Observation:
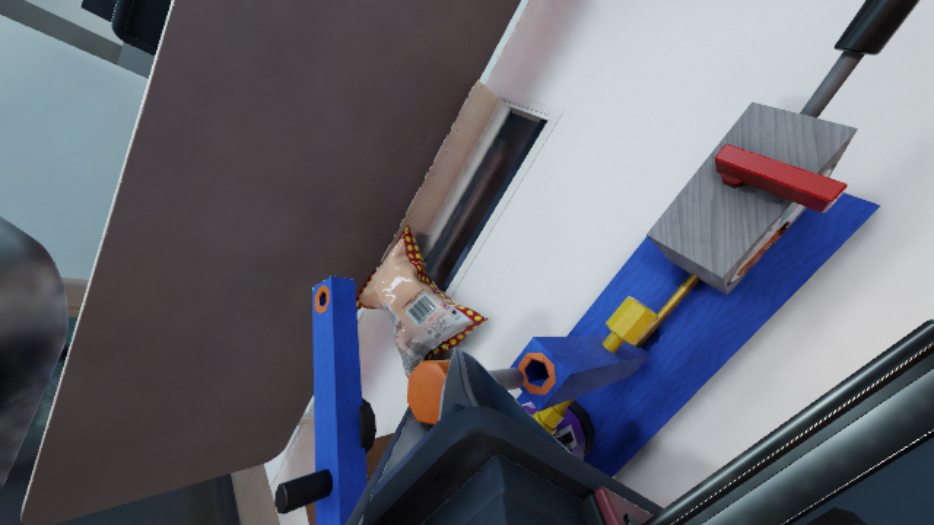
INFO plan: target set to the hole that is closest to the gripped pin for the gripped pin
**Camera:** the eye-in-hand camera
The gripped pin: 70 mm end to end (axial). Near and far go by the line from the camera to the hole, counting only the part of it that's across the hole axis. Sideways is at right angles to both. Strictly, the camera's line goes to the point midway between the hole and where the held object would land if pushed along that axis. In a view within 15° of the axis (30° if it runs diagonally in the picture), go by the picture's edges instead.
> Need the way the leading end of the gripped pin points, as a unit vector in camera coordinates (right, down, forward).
[0.57, 0.20, 0.79]
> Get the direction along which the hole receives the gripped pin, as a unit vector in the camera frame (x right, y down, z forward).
[0.62, 0.16, 0.77]
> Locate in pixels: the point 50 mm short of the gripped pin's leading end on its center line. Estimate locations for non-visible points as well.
(461,386)
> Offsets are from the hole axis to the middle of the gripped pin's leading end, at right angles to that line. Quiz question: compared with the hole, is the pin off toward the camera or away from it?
Away from it
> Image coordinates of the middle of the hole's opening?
(536,373)
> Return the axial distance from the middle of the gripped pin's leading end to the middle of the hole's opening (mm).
6.0 mm
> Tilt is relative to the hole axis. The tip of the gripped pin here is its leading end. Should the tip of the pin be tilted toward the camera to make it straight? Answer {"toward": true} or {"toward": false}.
{"toward": true}
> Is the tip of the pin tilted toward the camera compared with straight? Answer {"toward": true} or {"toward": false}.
{"toward": false}
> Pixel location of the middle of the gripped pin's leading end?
(518,377)
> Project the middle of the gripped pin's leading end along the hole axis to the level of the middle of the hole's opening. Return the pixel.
(524,376)
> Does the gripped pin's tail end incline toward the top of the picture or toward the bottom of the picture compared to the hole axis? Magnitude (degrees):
Up, 1 degree
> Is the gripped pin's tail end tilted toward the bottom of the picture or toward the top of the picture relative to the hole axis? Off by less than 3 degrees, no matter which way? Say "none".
none
